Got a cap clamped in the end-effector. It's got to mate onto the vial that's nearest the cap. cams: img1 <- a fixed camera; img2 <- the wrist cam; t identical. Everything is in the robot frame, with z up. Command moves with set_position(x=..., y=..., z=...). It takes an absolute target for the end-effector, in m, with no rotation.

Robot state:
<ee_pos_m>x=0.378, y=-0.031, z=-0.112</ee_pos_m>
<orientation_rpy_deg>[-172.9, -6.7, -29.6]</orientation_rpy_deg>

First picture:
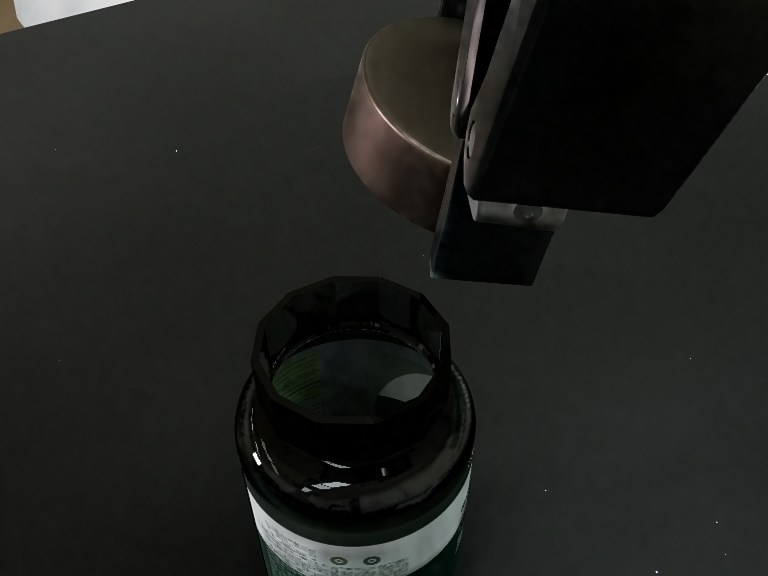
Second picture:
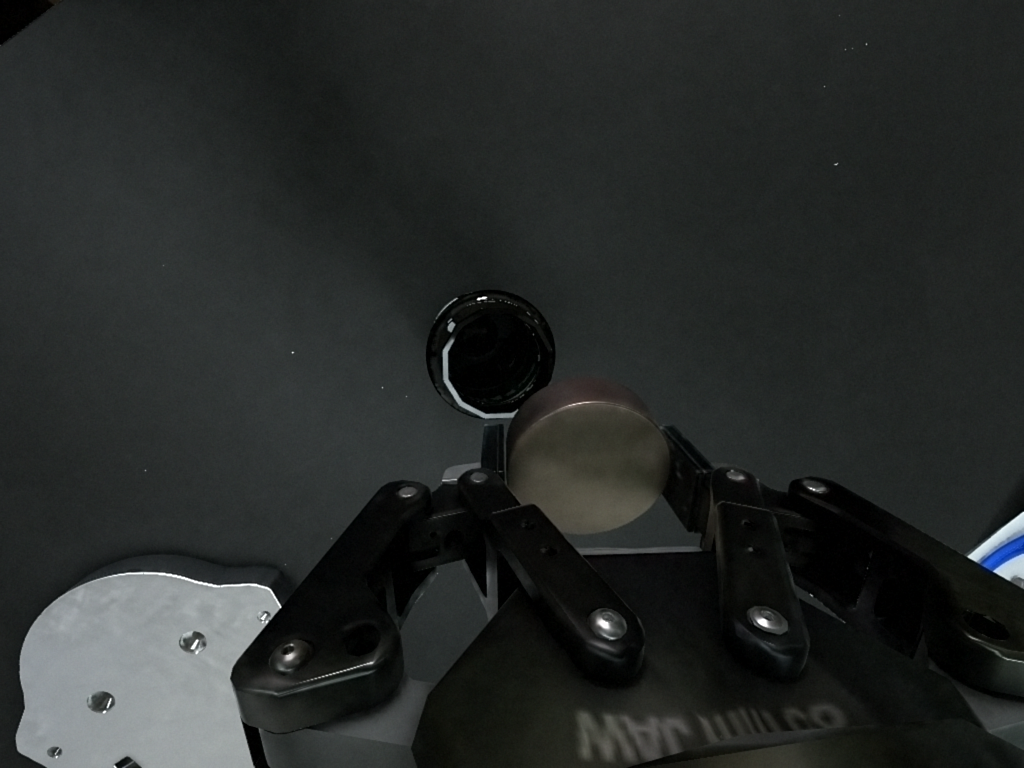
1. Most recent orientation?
[-172.9, -6.7, -29.6]
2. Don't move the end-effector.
set_position(x=0.378, y=-0.031, z=-0.112)
